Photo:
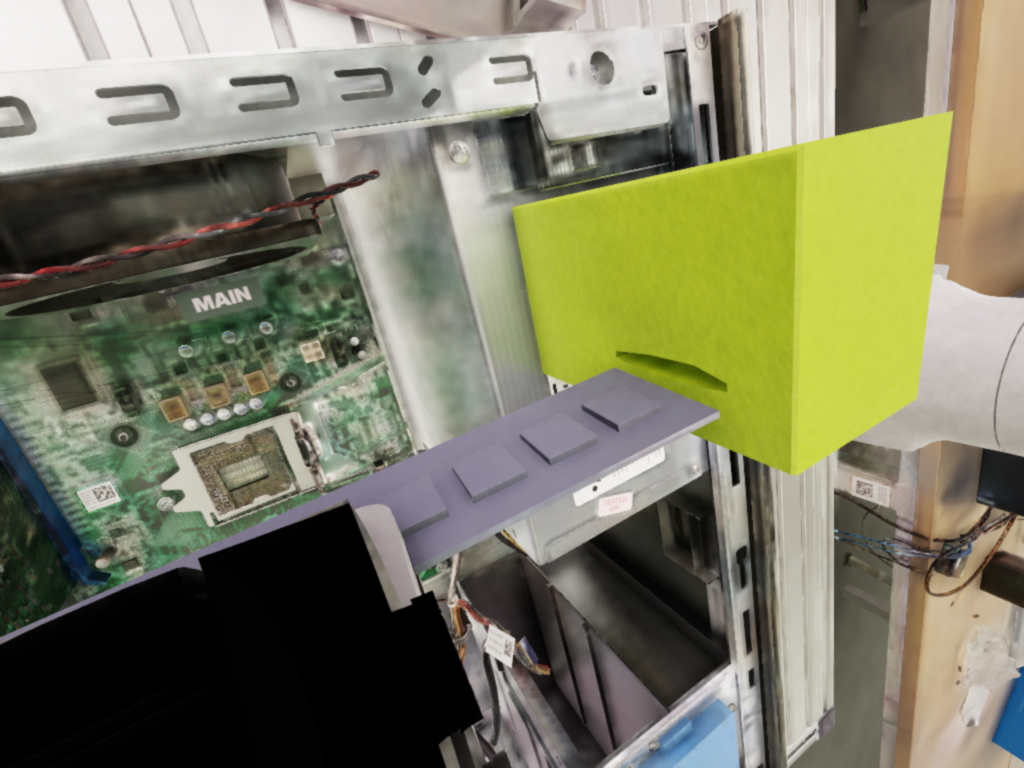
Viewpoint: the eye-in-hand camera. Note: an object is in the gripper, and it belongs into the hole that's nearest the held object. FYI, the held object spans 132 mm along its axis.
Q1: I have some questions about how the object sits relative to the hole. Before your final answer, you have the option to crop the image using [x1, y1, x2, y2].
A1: [380, 190, 890, 700]
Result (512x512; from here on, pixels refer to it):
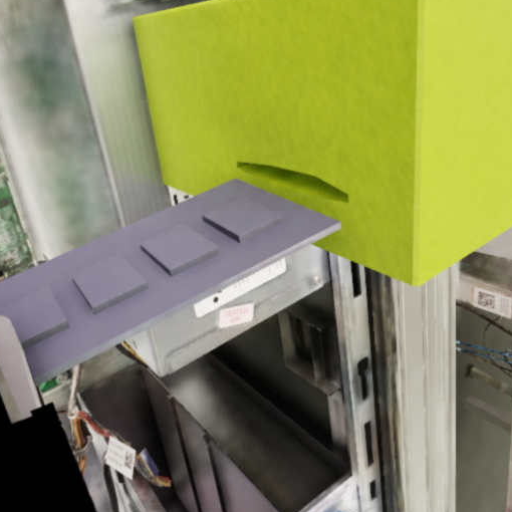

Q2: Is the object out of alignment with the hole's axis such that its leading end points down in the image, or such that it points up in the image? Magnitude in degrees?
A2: Up, 1°

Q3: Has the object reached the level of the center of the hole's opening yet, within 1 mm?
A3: No
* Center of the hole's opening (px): (285, 178)
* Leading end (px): (281, 199)

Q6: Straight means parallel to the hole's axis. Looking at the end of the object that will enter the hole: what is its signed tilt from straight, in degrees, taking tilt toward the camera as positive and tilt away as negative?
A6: 6°

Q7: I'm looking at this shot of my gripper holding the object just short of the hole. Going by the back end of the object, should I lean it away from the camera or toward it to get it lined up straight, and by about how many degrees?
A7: Toward the camera, 6°

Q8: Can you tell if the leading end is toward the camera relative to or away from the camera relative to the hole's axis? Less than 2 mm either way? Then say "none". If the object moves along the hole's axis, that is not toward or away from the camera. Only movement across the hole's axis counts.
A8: Toward

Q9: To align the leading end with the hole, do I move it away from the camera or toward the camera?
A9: Away
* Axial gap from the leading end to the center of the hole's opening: 5.6 mm
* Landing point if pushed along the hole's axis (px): (302, 190)

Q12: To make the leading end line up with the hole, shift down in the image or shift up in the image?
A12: Up

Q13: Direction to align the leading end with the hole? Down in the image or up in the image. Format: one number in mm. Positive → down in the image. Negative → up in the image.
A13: -3.5
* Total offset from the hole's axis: 4.6 mm
